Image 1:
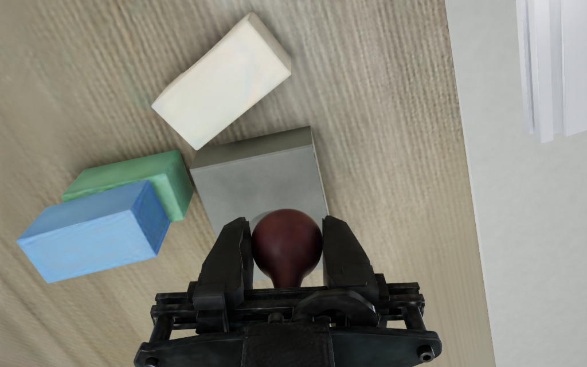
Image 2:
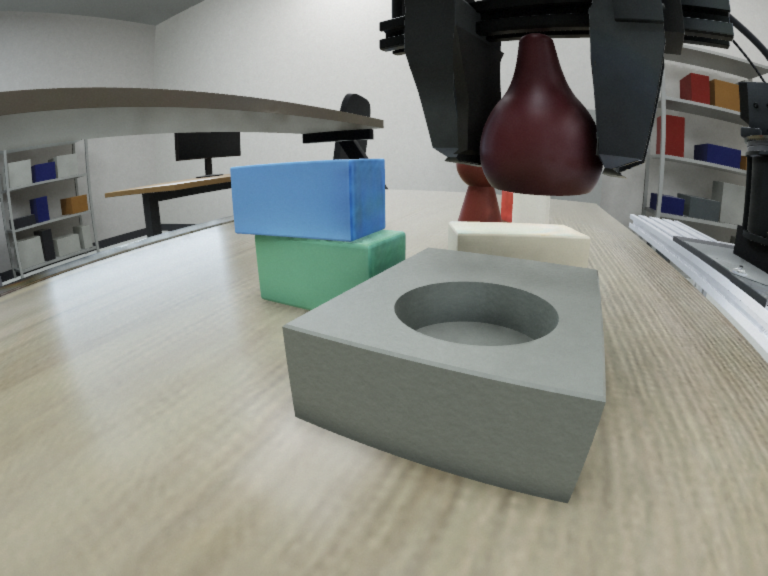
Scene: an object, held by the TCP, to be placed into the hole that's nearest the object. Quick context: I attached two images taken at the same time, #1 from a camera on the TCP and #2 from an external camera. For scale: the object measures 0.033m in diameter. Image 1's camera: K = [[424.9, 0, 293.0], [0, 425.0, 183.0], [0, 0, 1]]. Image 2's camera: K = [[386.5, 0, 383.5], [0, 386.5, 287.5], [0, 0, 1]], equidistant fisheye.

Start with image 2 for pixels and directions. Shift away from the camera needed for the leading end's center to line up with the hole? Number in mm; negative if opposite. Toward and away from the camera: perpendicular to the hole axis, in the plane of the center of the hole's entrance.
-22
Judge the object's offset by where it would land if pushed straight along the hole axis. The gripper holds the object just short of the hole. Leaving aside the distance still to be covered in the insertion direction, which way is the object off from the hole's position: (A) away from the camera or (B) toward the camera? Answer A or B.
A
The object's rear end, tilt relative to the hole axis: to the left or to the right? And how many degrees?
2° left
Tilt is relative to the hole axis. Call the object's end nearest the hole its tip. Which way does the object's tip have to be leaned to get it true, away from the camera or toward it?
Toward
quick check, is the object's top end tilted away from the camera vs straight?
no
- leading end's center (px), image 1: (286,230)
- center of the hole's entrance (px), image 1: (278,238)
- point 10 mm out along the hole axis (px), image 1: (278,250)
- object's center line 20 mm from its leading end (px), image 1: (287,262)
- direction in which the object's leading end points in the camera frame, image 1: [-0.02, -0.59, 0.81]
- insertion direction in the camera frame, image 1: [-0.02, -0.50, 0.87]
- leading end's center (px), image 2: (541,185)
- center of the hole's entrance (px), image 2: (477,307)
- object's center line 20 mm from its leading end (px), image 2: (540,110)
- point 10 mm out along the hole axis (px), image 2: (479,266)
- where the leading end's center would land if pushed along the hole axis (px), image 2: (533,284)
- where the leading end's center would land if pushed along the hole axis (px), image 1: (286,199)
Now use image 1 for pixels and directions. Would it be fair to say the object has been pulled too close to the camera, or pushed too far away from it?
pulled
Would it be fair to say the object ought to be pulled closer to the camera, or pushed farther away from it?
pushed
